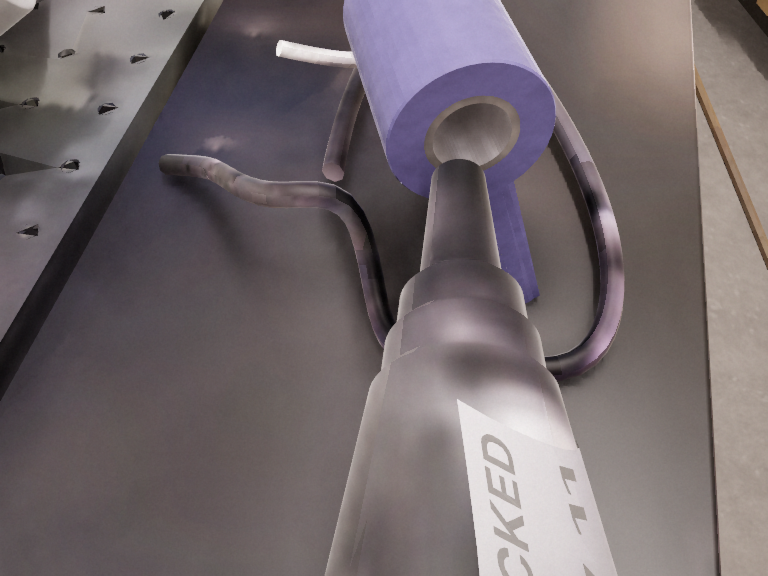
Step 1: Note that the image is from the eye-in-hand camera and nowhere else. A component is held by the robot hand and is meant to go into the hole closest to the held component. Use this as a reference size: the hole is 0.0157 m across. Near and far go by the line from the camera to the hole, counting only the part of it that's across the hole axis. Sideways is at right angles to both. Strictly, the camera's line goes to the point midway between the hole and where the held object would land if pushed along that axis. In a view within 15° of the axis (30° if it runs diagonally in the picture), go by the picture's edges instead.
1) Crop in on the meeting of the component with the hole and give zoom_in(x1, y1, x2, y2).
zoom_in(320, 50, 690, 420)
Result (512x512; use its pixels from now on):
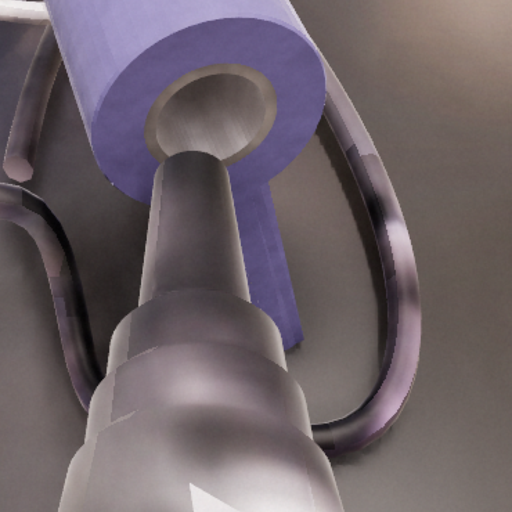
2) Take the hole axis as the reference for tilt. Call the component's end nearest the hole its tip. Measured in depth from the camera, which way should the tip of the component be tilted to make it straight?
Toward the camera
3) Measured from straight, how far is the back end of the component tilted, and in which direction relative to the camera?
5.5°, toward the camera
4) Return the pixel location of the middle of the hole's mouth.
(211, 120)
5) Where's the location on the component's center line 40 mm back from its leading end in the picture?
(197, 423)
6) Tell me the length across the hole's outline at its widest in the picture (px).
115 px
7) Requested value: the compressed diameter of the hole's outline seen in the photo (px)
83 px
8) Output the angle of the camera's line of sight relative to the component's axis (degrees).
42.2°
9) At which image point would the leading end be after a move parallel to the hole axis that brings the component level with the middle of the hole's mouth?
(174, 137)
